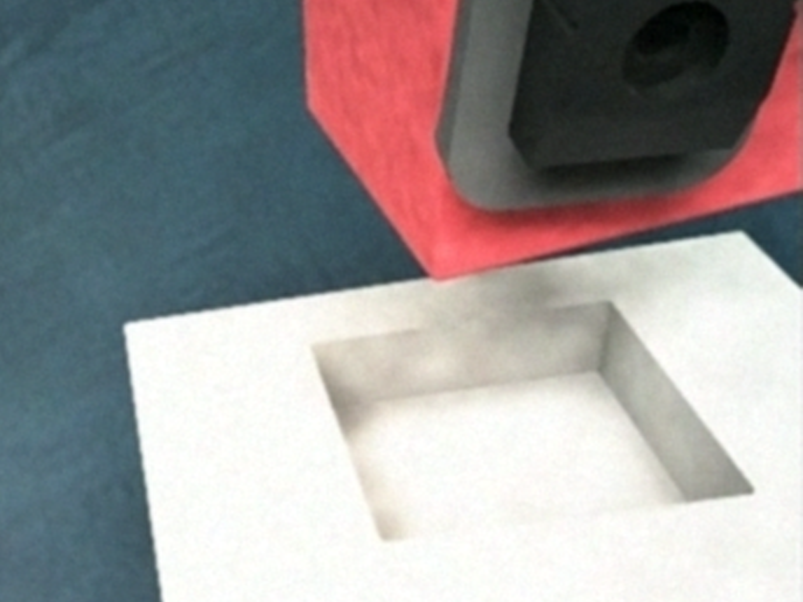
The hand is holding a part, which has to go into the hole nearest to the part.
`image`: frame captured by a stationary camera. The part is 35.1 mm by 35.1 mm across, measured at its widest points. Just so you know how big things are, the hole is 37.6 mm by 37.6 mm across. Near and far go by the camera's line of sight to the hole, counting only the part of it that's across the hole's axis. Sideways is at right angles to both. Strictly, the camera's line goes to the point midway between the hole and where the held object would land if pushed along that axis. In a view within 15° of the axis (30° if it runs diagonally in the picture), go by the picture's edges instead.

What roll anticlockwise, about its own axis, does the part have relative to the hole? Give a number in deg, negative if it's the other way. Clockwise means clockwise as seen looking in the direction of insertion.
7
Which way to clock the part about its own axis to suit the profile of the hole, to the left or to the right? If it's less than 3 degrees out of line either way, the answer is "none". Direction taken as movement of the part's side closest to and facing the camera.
left
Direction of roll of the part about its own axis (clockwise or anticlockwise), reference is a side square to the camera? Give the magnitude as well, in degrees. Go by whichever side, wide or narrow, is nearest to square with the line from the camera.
anticlockwise, 28 degrees
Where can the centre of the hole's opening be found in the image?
(506, 409)
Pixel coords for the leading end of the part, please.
(541, 142)
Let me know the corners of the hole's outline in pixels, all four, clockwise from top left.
(309, 344), (610, 299), (758, 493), (380, 543)
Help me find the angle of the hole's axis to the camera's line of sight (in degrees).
53 degrees
